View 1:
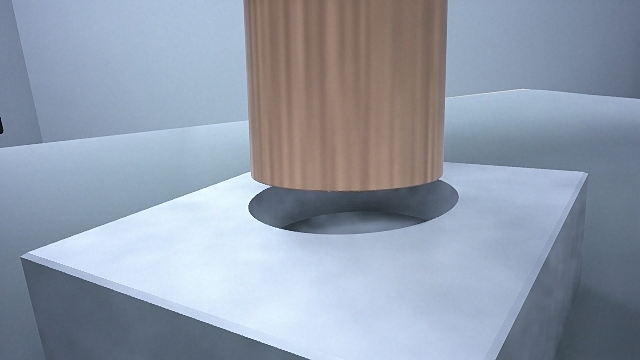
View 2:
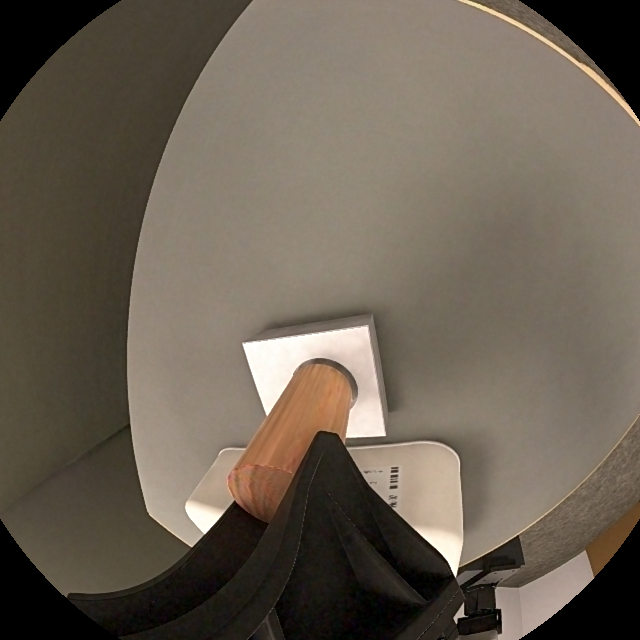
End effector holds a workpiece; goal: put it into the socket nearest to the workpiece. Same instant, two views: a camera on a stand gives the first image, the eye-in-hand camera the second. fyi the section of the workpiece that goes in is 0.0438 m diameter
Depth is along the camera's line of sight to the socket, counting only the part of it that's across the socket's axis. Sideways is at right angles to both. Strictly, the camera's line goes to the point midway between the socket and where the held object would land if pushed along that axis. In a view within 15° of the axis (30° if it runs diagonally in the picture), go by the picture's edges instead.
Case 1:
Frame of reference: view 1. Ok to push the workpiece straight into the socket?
Not yet. Tilt the workpiece's tail end 2.8 deg to the left and 5.1 deg nearer to the camera, pivoting on its leading end. Then push it straight in.
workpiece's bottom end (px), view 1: (346, 173)
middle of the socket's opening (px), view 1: (351, 195)
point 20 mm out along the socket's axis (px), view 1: (347, 111)
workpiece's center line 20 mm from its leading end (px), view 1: (345, 85)
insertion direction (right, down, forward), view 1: [0.07, 0.96, 0.26]
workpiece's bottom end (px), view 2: (320, 392)
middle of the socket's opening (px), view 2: (323, 389)
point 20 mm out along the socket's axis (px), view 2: (315, 404)
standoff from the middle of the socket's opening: 6 mm
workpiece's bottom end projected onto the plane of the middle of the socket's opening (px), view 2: (322, 388)
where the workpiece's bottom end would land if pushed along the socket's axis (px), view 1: (347, 196)

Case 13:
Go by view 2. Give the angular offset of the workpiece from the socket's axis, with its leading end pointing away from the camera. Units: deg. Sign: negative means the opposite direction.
+3.7
